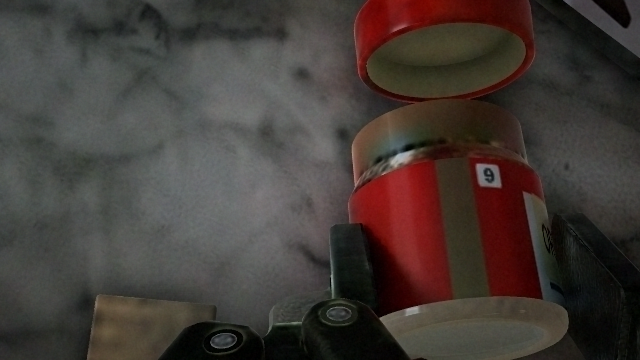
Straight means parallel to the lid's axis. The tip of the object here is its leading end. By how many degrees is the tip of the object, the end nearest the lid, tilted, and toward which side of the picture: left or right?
2° to the left
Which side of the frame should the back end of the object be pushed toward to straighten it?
Left
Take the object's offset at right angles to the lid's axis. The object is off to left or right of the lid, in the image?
Left
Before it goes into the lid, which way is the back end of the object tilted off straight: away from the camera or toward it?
The back end is tilted 6° toward the camera.
